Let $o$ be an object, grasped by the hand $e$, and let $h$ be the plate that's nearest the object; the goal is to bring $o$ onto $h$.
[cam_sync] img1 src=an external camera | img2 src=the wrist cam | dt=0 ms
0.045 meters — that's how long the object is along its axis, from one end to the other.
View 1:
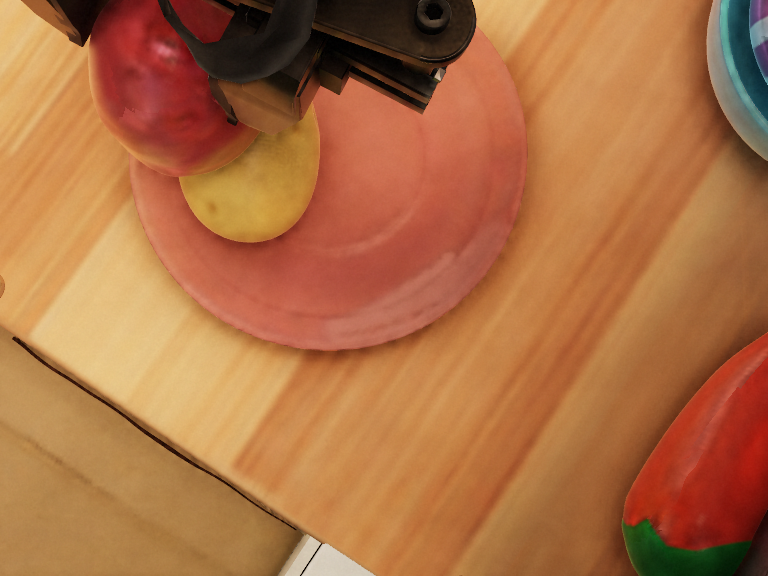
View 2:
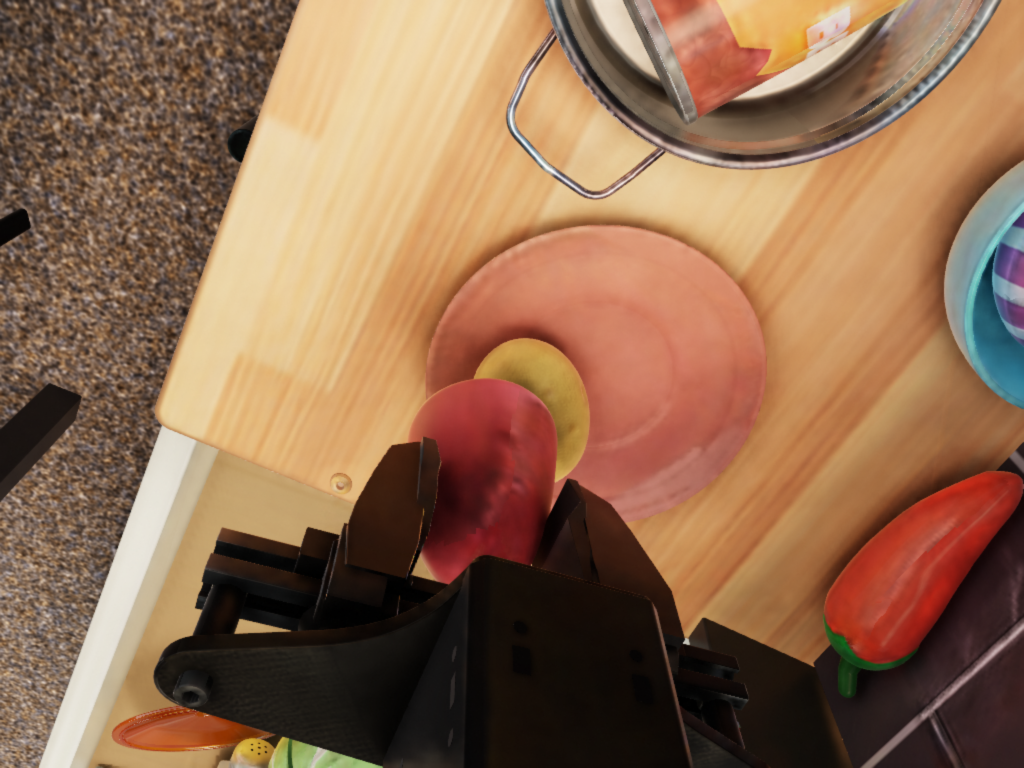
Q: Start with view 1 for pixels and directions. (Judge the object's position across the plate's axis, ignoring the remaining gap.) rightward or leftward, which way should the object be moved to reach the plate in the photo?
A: rightward
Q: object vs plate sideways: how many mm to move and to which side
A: 27.5 mm, right
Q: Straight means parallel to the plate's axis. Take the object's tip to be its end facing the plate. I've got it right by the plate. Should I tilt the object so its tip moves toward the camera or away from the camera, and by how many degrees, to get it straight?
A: Tip toward the camera, 9°
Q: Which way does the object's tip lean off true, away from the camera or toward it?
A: Away
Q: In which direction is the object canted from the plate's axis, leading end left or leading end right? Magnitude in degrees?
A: Right, 3°
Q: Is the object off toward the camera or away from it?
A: away
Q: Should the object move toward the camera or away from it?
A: toward
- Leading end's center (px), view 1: [193, 85]
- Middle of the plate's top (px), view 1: [329, 152]
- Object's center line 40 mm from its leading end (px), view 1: [162, 48]
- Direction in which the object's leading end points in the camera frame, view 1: [-0.02, -0.01, 1.00]
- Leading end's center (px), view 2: [485, 440]
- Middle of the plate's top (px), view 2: [594, 385]
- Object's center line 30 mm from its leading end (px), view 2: [479, 528]
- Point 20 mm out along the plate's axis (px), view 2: [599, 421]
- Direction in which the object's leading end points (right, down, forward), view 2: [0.02, -0.61, 0.79]
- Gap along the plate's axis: 33.8 mm
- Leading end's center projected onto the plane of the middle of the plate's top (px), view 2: [490, 377]
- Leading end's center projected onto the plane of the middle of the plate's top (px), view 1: [210, 129]
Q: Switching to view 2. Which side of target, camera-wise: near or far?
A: Near.
